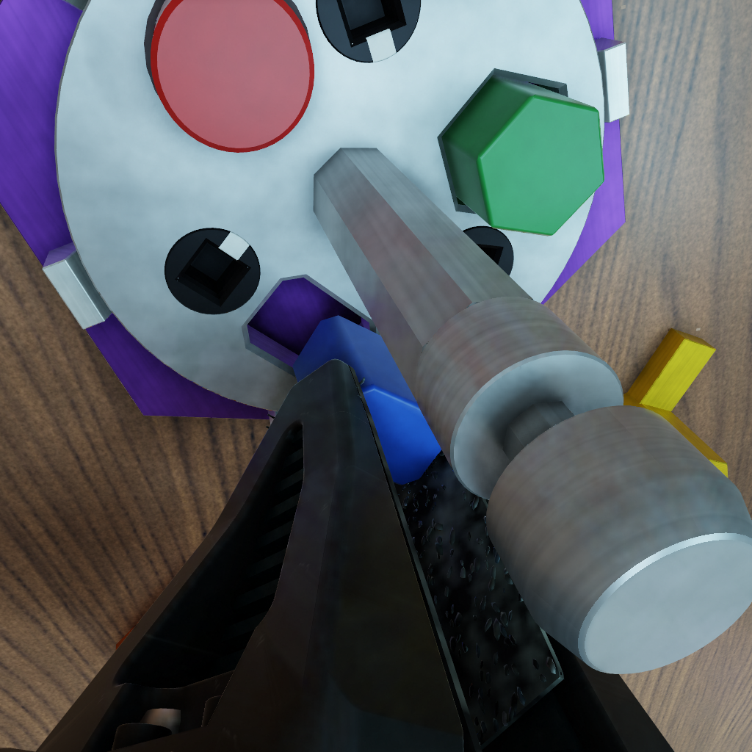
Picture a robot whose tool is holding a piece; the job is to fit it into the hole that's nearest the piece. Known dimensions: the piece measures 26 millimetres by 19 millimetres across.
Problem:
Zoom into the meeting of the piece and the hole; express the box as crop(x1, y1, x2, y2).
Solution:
crop(190, 190, 550, 550)
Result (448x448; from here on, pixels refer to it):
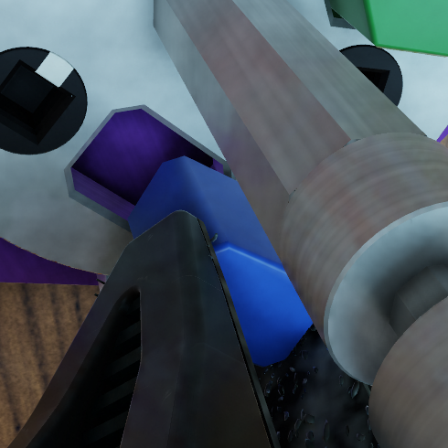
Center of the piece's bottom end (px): [200, 213]
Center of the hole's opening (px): [151, 180]
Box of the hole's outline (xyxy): [68, 109, 229, 243]
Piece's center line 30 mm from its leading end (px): [244, 304]
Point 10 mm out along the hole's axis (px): [161, 207]
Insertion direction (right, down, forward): [-0.25, -0.53, 0.81]
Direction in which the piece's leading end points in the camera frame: [-0.27, -0.51, 0.82]
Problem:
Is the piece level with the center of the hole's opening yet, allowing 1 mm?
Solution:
No
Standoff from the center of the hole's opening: 3 mm
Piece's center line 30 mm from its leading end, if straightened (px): [241, 307]
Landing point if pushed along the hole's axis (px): [197, 205]
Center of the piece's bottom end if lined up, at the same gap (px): [154, 188]
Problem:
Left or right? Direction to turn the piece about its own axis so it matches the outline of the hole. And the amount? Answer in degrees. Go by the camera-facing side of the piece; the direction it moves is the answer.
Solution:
Right, 8°
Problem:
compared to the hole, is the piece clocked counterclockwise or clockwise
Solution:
counterclockwise
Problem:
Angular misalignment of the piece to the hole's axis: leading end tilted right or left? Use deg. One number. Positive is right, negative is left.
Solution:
-1
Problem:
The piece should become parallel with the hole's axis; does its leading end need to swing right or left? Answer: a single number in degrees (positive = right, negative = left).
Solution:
1
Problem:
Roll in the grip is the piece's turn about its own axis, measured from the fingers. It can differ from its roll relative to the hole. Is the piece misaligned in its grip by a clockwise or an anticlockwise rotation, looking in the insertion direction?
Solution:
Anticlockwise
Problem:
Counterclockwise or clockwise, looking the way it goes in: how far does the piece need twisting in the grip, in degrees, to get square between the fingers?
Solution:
clockwise, 8 degrees
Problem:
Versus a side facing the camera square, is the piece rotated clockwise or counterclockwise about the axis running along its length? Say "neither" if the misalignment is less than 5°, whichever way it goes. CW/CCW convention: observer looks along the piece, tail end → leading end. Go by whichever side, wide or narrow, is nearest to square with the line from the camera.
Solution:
Counterclockwise
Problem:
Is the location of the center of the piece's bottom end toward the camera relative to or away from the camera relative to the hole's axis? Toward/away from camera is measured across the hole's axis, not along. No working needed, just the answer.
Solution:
Away
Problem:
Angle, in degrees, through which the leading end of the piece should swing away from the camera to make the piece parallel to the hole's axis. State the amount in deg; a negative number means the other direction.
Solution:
-1
